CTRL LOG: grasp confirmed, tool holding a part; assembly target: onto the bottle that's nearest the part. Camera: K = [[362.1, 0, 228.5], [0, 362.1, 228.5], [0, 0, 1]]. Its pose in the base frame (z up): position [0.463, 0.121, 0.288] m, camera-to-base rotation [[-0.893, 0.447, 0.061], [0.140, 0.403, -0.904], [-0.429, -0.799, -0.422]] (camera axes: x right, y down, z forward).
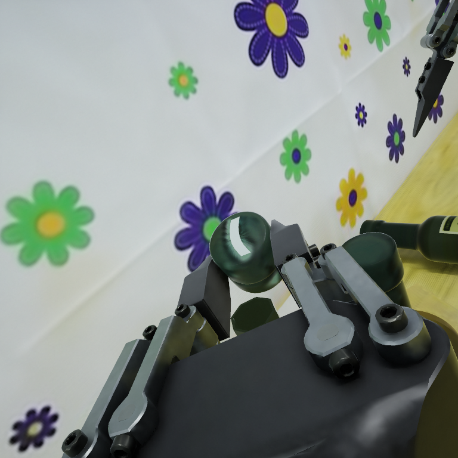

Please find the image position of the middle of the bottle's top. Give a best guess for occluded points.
[252, 313]
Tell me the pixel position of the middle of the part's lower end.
[260, 266]
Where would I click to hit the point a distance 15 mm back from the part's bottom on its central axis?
[249, 251]
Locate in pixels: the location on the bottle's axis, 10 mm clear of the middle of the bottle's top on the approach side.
[244, 300]
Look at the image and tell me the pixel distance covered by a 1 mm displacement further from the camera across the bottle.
1.2
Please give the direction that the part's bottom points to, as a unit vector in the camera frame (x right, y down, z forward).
[0.44, 0.53, 0.72]
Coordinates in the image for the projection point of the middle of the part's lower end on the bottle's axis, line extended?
[233, 281]
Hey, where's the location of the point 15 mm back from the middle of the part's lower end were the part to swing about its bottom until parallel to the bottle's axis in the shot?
[249, 243]
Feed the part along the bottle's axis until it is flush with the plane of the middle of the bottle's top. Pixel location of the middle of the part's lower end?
[277, 298]
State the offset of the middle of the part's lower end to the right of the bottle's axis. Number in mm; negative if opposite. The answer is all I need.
16
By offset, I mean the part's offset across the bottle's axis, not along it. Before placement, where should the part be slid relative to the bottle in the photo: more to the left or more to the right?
It should be slid more to the left.
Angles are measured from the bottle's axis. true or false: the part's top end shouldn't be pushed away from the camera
false
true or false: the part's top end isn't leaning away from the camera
true
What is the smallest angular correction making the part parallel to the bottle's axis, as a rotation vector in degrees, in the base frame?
[22, -7, 0]
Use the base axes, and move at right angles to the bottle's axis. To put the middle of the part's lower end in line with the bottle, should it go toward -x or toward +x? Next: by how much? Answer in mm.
16 mm +x
